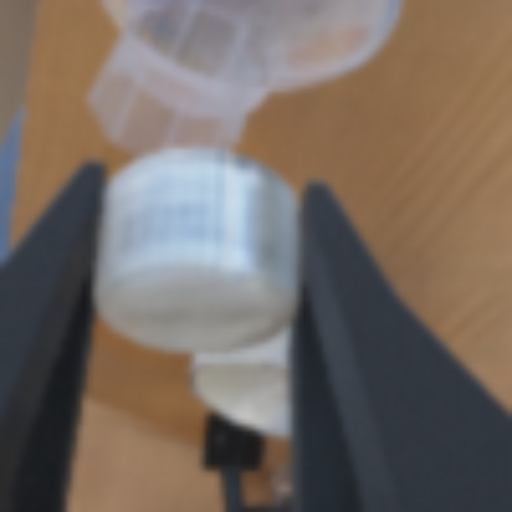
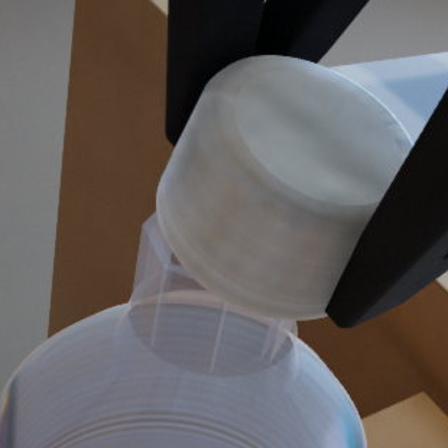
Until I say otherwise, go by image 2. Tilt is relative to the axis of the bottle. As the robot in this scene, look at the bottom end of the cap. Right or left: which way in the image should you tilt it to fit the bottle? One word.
right

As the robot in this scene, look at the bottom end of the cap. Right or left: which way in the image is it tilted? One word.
left

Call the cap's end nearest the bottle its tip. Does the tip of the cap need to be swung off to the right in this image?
Yes.

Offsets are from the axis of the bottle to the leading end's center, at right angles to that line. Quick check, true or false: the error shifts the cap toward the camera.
True

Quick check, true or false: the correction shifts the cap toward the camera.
False

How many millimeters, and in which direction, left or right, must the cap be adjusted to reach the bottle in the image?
4 mm, left

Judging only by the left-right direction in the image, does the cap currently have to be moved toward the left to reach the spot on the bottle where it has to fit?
Yes

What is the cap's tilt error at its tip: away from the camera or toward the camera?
The tip is off by 9° away from the camera.

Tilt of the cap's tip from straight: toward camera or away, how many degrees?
Away, 9°

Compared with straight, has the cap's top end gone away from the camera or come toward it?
Toward
